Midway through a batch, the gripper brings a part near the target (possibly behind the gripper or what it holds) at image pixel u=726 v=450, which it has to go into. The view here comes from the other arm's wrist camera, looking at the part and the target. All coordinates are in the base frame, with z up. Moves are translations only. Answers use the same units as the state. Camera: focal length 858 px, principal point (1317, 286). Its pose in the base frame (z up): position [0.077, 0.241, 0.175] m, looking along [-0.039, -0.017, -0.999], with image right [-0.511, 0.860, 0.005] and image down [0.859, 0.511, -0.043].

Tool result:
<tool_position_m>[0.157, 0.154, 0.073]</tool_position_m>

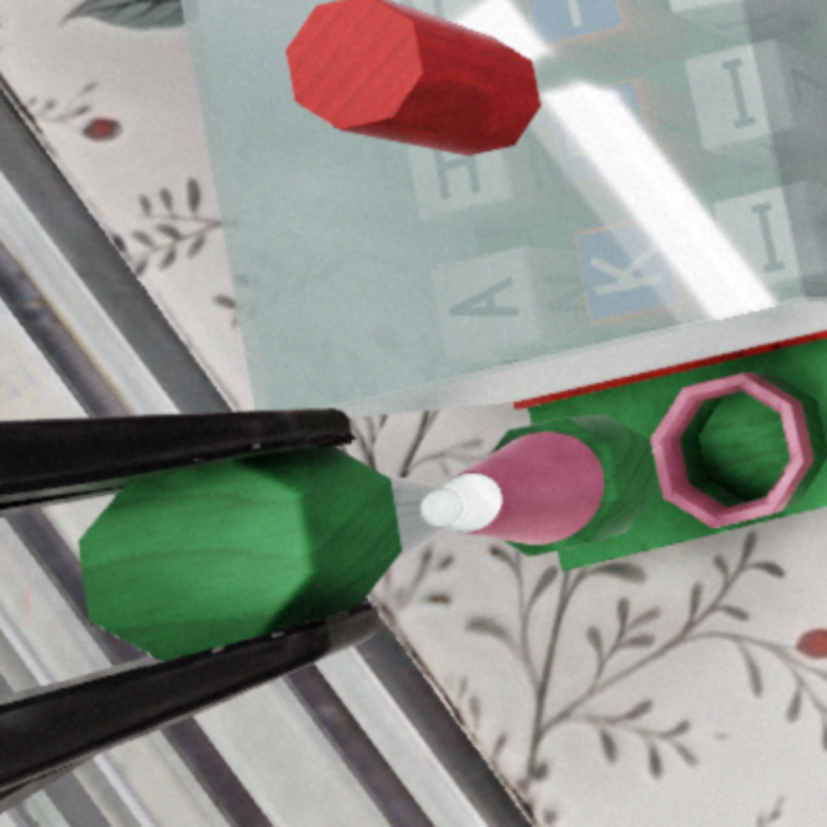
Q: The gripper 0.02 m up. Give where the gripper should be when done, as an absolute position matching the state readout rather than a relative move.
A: [0.157, 0.154, 0.093]
